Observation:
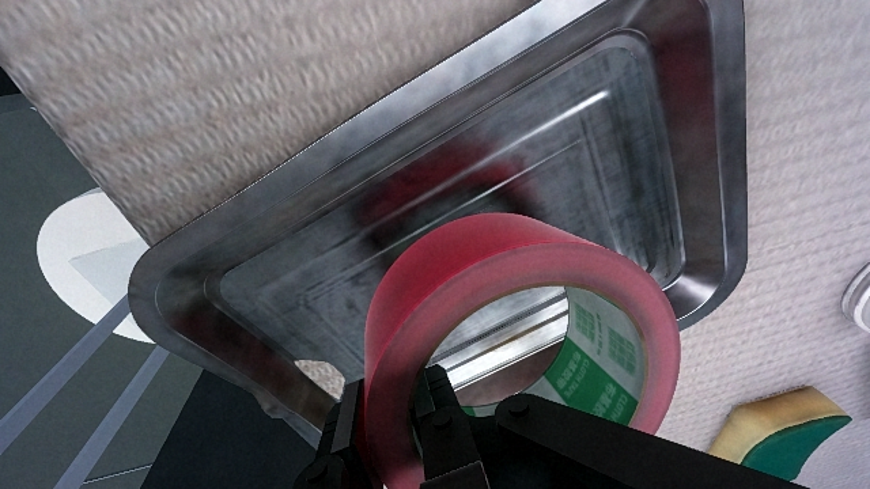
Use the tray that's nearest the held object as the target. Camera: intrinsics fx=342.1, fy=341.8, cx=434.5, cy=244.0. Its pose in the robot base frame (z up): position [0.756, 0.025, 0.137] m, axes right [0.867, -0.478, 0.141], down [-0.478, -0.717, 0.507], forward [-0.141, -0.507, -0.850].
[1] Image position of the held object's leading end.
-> [486, 330]
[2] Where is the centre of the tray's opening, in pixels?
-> [477, 296]
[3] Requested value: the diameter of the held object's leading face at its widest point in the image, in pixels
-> 241 px
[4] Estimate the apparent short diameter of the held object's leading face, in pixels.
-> 203 px
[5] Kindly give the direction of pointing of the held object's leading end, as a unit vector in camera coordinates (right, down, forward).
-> [-0.19, -0.26, 0.95]
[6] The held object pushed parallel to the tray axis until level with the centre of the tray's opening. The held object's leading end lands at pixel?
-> [475, 299]
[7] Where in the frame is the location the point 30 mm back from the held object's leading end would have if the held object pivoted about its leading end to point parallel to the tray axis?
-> [510, 392]
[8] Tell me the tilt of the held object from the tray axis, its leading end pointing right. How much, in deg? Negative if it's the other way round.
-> -8
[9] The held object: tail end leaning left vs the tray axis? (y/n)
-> No
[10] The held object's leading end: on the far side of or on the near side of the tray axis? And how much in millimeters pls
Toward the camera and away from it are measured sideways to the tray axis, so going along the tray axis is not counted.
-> Far side, 1.6 mm
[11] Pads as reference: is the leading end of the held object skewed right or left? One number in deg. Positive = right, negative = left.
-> 0
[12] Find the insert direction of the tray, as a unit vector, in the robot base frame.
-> [0.00, 0.00, -1.00]
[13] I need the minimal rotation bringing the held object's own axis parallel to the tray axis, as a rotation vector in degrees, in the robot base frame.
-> [11, -10, 0]
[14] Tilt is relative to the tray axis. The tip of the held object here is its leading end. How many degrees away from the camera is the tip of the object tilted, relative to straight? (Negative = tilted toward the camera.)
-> 13°
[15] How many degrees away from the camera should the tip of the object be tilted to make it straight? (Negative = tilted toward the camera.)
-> -13°
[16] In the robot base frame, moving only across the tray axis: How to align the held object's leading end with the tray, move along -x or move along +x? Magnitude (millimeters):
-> +x, 1.6 mm
